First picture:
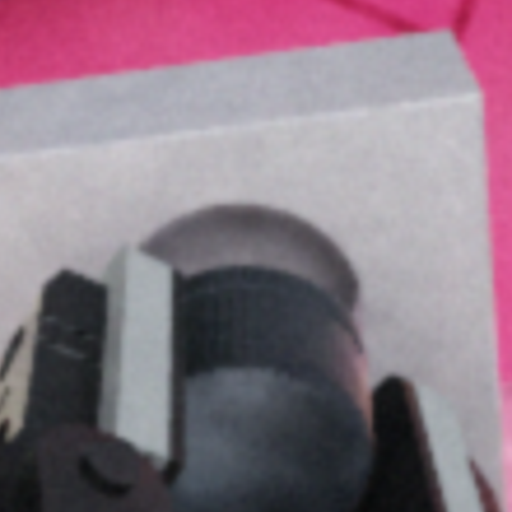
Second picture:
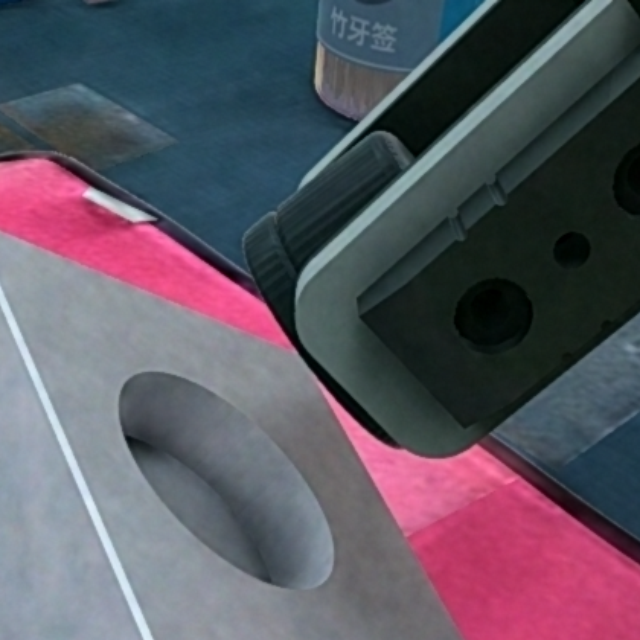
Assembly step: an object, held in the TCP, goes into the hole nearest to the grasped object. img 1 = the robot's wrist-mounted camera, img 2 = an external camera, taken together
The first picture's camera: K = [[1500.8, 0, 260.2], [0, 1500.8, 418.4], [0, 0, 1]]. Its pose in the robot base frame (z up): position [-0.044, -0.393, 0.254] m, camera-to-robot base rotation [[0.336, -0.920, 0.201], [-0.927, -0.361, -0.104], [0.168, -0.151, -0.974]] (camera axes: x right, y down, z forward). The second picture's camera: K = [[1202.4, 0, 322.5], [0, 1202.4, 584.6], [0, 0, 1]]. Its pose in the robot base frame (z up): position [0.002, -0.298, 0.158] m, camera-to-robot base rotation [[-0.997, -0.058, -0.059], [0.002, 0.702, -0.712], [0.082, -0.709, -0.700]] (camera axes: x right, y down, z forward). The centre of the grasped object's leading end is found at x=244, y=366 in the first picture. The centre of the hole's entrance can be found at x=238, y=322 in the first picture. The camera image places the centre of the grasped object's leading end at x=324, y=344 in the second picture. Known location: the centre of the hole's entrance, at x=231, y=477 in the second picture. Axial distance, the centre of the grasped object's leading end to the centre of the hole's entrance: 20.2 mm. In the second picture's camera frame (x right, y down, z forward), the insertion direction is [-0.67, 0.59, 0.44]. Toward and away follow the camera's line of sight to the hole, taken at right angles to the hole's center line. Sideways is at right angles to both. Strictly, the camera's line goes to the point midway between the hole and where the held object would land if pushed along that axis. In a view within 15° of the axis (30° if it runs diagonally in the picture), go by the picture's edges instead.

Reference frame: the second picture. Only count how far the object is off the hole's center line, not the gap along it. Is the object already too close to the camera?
Yes

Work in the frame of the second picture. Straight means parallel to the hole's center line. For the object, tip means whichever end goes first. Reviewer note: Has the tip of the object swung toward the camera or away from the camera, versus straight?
The tip has swung 7.4° toward the camera.

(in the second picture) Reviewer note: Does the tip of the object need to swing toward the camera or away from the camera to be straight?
The tip needs to swing 7.4° away from the camera.

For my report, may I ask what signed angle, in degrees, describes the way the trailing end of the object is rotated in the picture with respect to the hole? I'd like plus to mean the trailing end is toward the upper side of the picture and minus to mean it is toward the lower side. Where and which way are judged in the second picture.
-7.4°

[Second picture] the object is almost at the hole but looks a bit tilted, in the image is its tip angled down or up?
its tip is angled up.

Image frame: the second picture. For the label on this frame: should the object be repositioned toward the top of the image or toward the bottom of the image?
Bottom

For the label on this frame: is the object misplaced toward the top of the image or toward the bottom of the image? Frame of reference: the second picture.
Top
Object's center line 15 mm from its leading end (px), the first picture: x=244, y=450
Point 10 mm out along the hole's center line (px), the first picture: x=238, y=357
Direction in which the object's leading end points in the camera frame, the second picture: [-0.78, 0.54, 0.31]
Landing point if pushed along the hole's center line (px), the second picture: x=205, y=464
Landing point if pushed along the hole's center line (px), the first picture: x=242, y=294

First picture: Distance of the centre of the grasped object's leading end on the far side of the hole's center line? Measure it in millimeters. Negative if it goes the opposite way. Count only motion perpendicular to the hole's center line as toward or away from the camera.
-4

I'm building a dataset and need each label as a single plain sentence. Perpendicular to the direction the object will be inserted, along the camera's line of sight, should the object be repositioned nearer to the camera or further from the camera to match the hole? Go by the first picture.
It should be repositioned further from the camera.
